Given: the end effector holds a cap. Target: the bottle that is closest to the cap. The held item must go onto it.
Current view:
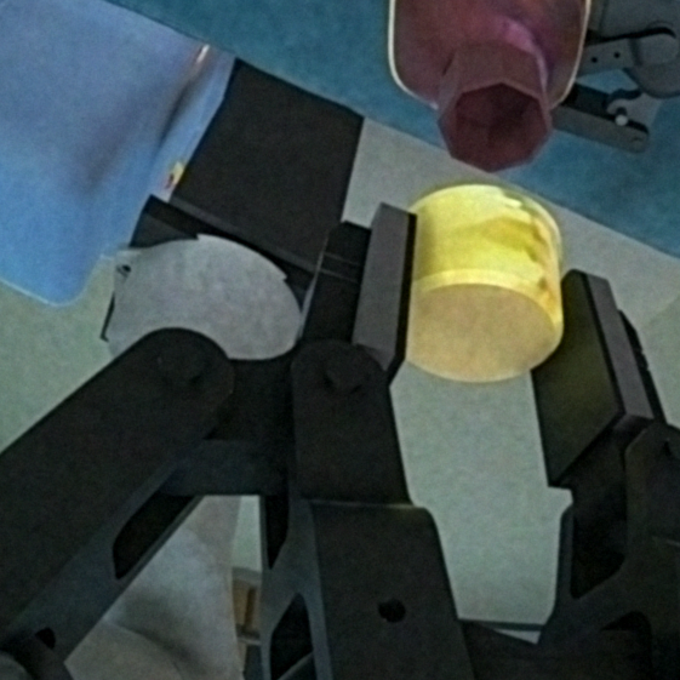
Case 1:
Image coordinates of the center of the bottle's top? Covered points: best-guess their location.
(496, 127)

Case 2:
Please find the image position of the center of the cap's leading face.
(477, 248)

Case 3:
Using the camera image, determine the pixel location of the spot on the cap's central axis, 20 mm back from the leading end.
(475, 326)

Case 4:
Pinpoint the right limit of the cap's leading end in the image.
(561, 246)

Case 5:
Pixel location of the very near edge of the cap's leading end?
(473, 181)

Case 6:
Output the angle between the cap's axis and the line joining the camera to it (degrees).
43°

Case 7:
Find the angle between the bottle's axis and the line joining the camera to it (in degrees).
34°

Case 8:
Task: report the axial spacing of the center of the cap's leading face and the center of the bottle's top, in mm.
35 mm

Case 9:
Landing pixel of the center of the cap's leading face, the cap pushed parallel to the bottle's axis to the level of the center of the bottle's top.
(475, 145)

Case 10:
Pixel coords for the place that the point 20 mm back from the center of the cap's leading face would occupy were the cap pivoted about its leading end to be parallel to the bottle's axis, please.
(479, 329)

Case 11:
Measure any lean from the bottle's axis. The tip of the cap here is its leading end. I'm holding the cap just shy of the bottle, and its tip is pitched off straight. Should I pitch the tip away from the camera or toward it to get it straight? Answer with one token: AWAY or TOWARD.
TOWARD

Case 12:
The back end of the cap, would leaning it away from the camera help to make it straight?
Yes

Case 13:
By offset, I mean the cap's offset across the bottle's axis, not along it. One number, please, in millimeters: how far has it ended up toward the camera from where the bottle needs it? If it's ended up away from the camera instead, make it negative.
-5 mm

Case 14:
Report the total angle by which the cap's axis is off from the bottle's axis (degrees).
3°
